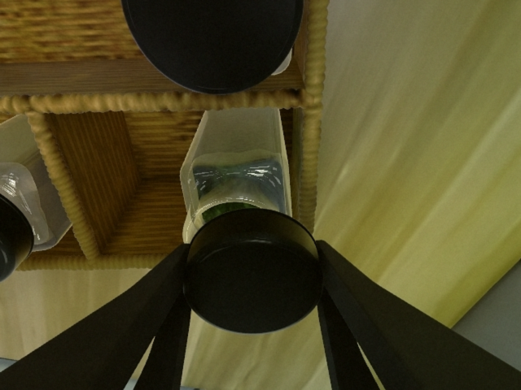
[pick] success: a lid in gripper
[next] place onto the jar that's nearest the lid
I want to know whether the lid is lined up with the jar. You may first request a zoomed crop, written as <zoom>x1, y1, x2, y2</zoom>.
<zoom>130, 100, 410, 380</zoom>
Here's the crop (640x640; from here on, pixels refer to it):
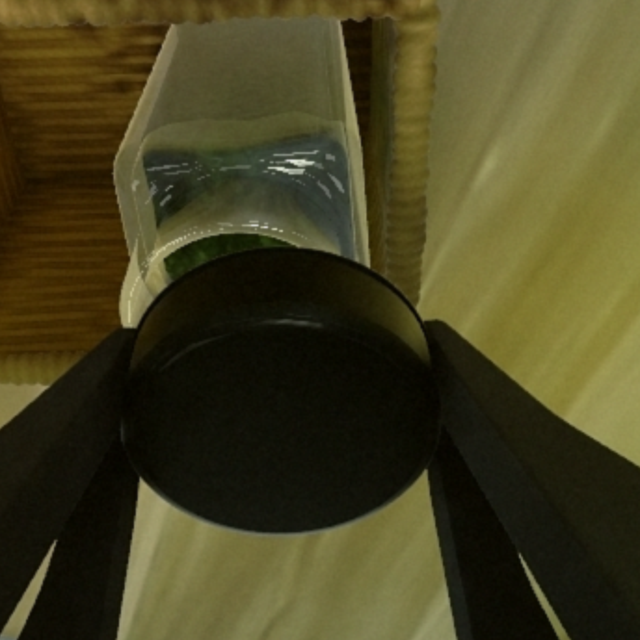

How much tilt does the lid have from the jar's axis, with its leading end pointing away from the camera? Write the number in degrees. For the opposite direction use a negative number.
1

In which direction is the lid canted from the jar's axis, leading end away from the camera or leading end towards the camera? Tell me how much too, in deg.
Away, 1°

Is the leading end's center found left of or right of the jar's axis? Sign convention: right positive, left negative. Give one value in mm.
6.4

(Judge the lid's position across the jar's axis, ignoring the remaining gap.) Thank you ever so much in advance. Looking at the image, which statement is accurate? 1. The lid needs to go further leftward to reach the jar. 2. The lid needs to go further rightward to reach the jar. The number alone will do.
1

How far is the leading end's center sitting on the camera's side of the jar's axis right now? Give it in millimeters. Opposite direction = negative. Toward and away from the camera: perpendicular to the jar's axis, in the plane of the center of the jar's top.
-1.7

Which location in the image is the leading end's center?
[281, 368]

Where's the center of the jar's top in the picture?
[241, 322]

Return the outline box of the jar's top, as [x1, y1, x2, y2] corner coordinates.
[118, 220, 363, 407]

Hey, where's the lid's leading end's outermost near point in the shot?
[292, 244]

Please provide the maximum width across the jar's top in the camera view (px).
246 px

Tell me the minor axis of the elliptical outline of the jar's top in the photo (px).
187 px

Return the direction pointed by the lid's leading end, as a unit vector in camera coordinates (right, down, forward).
[-0.02, -0.52, 0.85]

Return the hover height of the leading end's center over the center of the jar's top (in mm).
7.7 mm

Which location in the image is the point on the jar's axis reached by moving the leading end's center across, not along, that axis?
[237, 357]

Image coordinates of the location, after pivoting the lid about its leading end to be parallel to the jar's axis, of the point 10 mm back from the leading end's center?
[279, 421]

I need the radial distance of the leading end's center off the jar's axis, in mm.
6.6 mm
